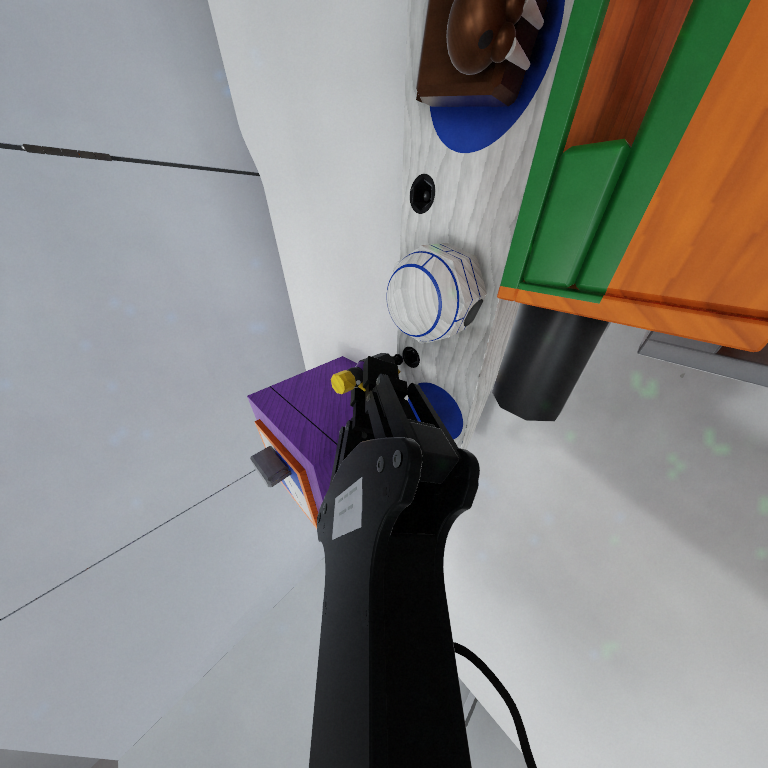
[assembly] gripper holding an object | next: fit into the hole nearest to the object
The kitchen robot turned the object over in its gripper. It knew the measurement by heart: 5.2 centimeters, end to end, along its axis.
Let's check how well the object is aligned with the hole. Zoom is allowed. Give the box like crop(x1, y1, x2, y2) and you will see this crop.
crop(360, 310, 460, 410)
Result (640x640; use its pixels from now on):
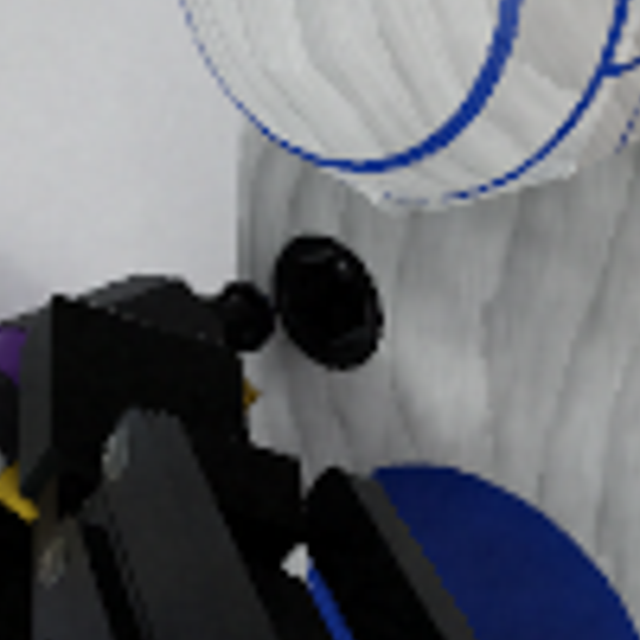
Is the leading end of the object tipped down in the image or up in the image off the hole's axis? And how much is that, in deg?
down, 3°
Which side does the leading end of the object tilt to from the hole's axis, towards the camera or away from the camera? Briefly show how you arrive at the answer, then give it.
If it were straight, the object would be seen about 48° from end-on
It's seen about 41° from end-on
Its rear end leans 48 - 41 = 7° towards the camera, so its leading end points away from the camera
=> away
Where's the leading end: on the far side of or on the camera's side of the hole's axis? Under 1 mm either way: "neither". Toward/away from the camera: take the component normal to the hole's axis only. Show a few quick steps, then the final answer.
Leading end at (257, 311), hole at (326, 302)
Gap along the axis ≈ 1.3 mm
Pushed straight in, it lands at (266, 306)
Its miss has a component of 55.1 px away from the camera
Scale that way ≈ 7.05 px/mm
Offset = 55.1 / 7.05 = 7.8 mm
=> far side
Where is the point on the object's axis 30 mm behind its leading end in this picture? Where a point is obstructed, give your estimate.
(48, 397)
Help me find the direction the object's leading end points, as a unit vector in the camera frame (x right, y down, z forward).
[0.65, -0.32, 0.69]
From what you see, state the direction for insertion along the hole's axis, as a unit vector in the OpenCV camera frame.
[0.70, -0.40, 0.59]
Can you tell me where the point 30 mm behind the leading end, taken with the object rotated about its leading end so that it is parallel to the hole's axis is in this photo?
(34, 425)
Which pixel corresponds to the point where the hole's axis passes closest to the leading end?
(317, 307)
